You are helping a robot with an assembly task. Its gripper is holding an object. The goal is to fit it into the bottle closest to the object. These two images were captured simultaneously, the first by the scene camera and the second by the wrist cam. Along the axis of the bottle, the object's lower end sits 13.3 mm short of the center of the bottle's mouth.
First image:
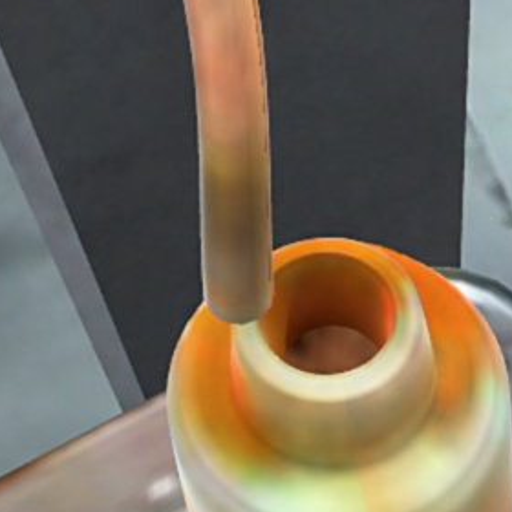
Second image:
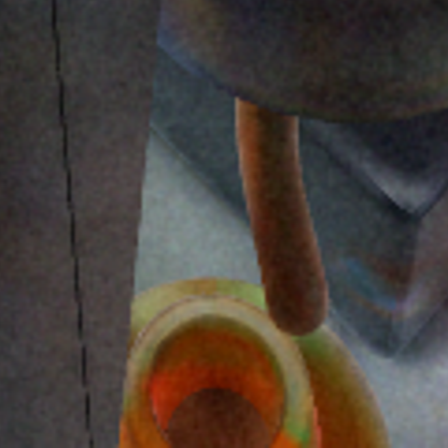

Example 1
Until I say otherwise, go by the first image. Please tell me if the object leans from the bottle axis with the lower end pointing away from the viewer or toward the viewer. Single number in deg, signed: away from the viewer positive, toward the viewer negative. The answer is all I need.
-5
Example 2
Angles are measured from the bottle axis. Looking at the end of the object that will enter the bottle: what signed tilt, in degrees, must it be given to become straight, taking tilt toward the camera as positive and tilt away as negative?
-5°
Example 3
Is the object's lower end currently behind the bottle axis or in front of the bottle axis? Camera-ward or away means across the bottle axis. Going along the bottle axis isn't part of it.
In front
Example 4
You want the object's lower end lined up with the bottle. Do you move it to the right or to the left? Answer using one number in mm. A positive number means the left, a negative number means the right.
-8.4
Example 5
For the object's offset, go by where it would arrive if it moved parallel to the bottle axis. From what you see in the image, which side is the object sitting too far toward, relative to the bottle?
The left
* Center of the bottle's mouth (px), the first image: [325, 313]
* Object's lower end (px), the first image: [240, 299]
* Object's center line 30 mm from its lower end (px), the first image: [198, 103]
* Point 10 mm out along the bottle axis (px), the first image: [319, 268]
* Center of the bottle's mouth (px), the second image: [217, 389]
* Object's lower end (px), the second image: [296, 303]
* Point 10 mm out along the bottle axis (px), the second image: [216, 349]
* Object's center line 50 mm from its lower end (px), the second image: [304, 89]
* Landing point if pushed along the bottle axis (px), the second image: [294, 358]
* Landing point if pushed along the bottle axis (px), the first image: [254, 358]
